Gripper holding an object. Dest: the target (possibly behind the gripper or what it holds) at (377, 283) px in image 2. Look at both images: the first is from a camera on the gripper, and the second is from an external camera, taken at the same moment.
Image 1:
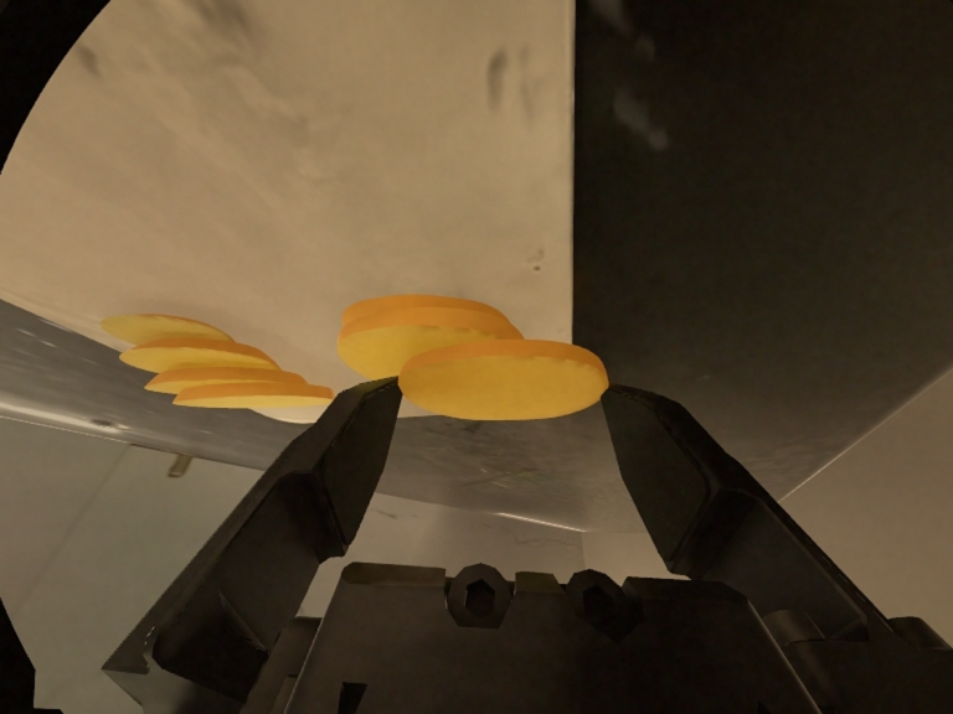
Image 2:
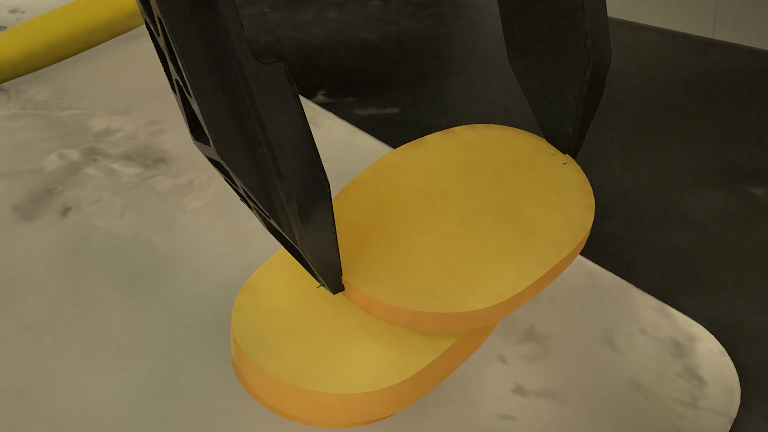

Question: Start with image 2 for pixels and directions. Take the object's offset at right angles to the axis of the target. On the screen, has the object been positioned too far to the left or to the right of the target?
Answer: It has been positioned too far to the right.
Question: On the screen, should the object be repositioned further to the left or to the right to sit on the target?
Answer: It should be repositioned further to the left.
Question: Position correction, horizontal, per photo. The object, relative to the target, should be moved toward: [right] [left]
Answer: Left
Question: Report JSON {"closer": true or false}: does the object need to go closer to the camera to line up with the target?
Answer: {"closer": true}
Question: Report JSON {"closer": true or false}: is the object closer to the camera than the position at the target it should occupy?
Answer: {"closer": false}
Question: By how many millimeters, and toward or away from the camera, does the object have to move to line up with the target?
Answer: 17 mm toward the camera.
